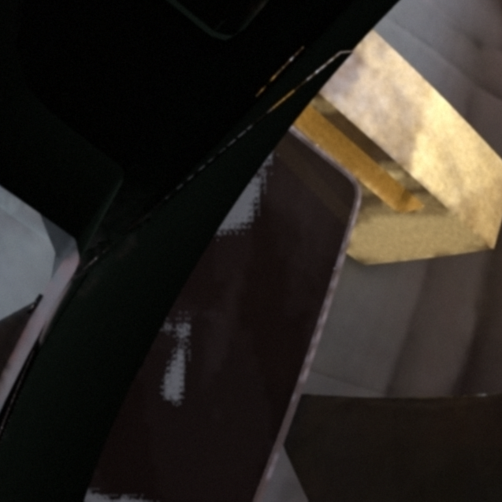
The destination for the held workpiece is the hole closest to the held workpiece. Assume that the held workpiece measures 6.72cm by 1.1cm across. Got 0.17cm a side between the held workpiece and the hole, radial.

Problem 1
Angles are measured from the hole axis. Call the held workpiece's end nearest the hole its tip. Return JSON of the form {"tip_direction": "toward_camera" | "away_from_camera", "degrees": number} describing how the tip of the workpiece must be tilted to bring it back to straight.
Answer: {"tip_direction": "toward_camera", "degrees": 6}

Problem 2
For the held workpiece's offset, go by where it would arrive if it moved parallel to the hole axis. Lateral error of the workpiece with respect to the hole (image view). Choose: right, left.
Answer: Left

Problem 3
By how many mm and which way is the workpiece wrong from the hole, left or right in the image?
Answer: 17.7 mm left

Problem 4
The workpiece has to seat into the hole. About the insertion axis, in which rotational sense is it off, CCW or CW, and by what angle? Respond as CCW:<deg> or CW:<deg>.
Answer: CW:6

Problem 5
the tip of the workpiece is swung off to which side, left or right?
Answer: left
